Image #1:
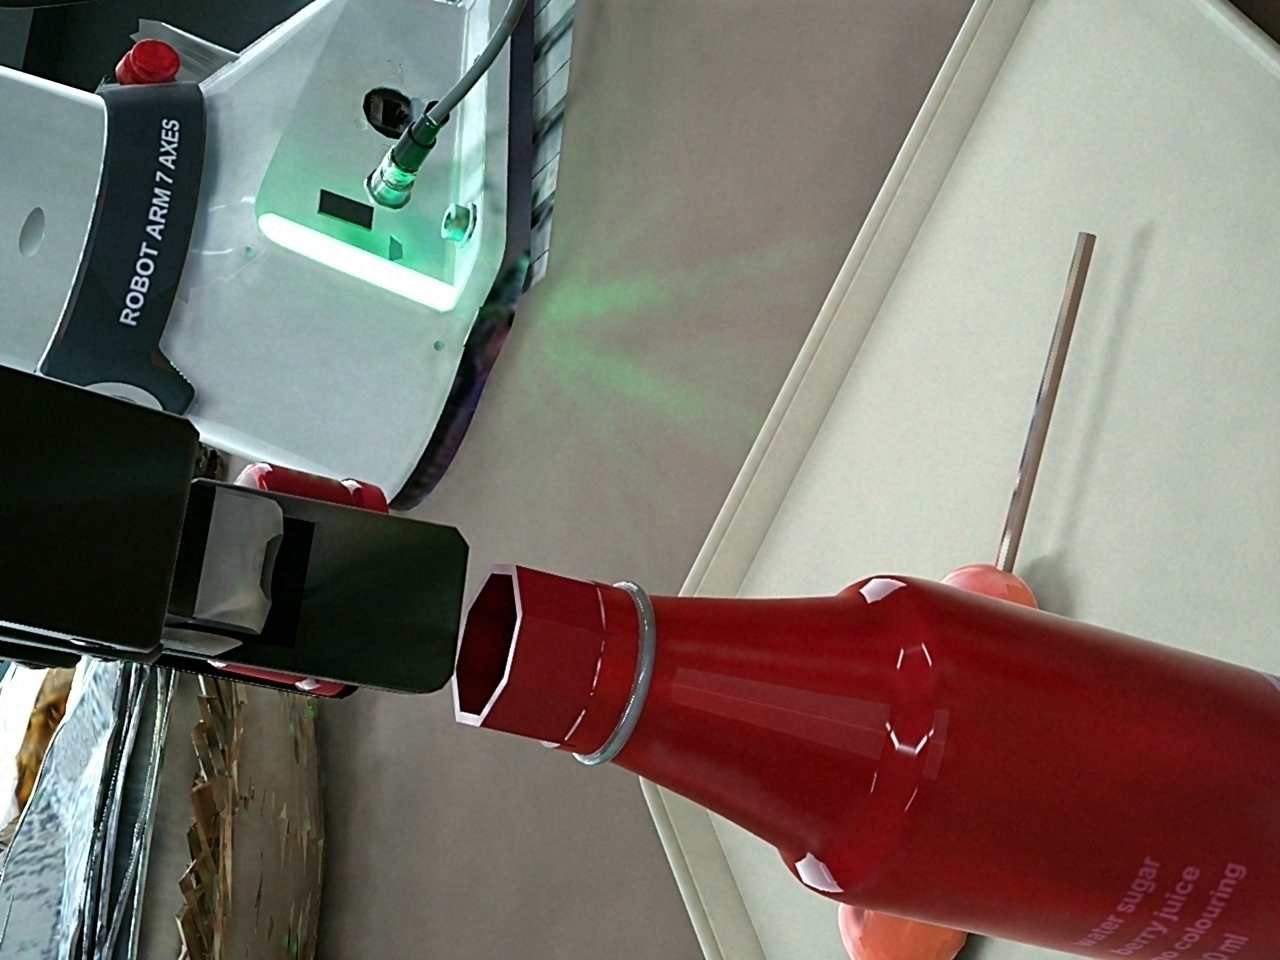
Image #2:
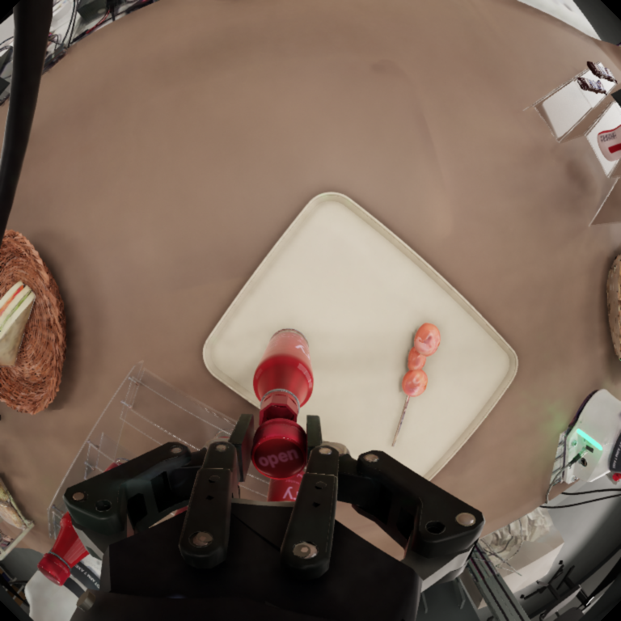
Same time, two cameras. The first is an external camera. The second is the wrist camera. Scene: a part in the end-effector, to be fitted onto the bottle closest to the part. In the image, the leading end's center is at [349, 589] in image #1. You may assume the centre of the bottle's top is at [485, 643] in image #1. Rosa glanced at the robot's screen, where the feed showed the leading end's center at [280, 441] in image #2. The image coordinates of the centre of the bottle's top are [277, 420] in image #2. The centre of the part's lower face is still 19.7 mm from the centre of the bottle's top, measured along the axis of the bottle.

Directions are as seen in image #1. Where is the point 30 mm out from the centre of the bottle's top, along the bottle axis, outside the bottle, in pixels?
[279, 595]

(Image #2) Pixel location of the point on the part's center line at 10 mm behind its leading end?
[279, 451]

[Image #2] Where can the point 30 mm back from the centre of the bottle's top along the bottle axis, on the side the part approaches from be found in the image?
[274, 446]

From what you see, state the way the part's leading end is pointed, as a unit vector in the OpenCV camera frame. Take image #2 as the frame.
[-0.04, -0.09, 1.00]

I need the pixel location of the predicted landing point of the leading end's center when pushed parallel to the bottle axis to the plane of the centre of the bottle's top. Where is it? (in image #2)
[282, 424]

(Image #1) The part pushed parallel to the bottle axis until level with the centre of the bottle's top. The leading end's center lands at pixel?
[483, 621]

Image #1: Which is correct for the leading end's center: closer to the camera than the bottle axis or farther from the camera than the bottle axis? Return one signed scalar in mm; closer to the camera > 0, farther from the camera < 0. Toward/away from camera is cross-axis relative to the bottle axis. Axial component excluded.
-3.1

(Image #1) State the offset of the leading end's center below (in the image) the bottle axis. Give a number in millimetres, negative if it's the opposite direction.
-2.9

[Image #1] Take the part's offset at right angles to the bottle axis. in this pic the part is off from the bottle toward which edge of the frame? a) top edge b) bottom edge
a

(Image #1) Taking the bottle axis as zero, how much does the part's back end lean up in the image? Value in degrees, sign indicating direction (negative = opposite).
-1.0
